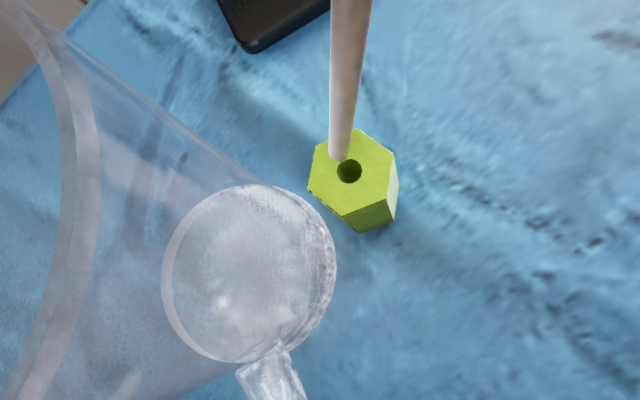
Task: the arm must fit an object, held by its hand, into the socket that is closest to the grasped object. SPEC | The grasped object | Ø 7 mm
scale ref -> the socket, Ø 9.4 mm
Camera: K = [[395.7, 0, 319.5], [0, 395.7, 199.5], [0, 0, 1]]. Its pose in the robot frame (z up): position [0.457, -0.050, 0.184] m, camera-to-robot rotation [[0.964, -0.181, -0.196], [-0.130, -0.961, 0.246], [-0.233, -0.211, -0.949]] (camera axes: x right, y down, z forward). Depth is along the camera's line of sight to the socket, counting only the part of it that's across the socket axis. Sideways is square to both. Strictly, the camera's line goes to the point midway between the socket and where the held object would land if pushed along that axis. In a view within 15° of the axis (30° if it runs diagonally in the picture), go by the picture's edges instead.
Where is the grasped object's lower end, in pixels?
[338, 152]
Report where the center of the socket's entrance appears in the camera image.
[349, 171]
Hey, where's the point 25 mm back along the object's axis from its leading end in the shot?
[341, 122]
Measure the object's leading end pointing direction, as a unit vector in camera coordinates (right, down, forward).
[0.02, 0.21, 0.98]
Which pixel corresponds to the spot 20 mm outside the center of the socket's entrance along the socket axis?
[338, 153]
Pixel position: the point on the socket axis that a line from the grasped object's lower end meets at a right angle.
[344, 162]
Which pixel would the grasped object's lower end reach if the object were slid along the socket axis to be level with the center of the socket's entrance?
[344, 161]
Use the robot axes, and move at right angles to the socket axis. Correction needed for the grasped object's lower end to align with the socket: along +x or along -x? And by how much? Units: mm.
+x, 1.3 mm
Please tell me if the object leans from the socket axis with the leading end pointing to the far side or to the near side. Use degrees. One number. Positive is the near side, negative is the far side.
-6
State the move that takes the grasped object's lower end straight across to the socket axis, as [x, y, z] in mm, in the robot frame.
[1.3, -4.0, 0.0]
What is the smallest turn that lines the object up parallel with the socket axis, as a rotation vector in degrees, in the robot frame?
[-2, -12, 0]
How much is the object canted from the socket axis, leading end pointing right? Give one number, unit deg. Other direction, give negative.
-11
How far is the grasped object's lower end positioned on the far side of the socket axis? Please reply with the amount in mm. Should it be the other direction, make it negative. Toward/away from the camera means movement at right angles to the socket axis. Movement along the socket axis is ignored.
4.2
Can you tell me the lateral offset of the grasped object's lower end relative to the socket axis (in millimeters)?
4.2 mm
